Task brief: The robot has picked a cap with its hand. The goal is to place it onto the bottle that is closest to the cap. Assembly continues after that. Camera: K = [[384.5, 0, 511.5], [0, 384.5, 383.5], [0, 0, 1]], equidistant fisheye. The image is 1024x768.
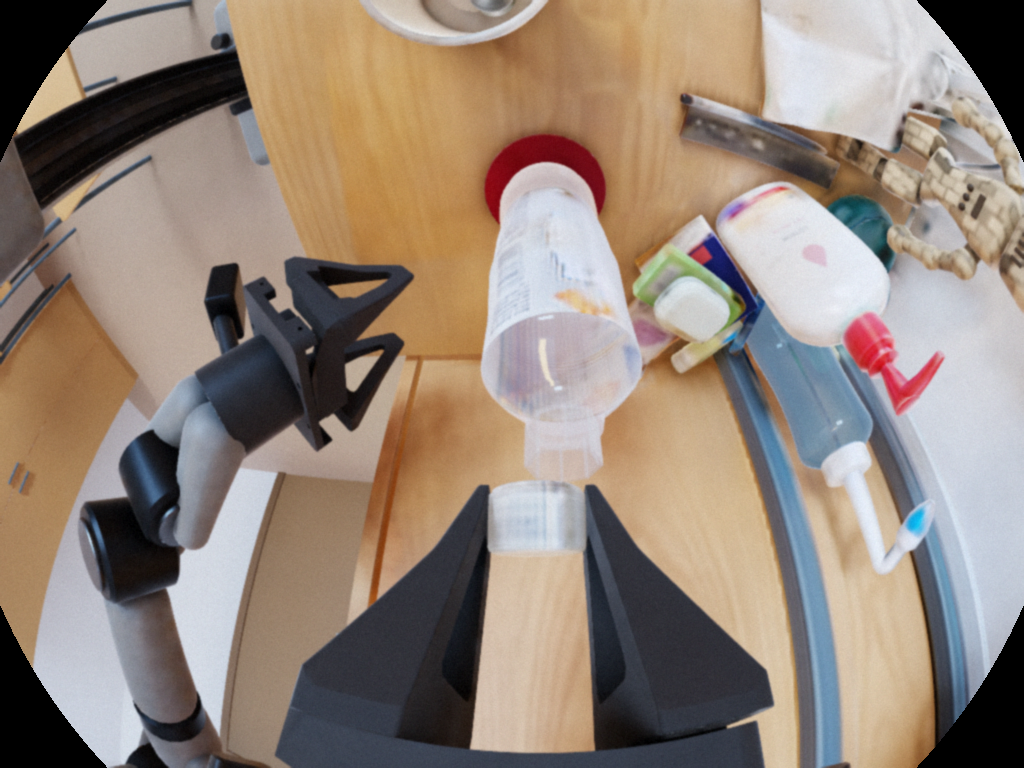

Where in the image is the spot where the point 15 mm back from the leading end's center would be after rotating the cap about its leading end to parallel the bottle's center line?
(536, 537)
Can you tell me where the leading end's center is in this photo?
(536, 491)
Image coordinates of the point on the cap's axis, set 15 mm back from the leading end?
(537, 539)
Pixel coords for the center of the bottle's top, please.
(563, 466)
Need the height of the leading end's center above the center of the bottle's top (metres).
0.0065 m
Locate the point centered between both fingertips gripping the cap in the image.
(537, 497)
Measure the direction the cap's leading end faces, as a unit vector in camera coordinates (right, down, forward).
[0.01, -0.87, 0.50]
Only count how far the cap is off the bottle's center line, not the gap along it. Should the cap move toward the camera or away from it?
toward
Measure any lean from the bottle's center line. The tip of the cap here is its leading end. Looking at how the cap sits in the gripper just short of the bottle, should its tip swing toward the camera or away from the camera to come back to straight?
Its tip should swing 11° away from the camera.
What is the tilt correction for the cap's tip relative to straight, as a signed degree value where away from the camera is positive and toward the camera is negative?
+11°
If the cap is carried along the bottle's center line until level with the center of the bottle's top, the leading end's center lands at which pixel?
(536, 472)
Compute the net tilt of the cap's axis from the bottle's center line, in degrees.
11°
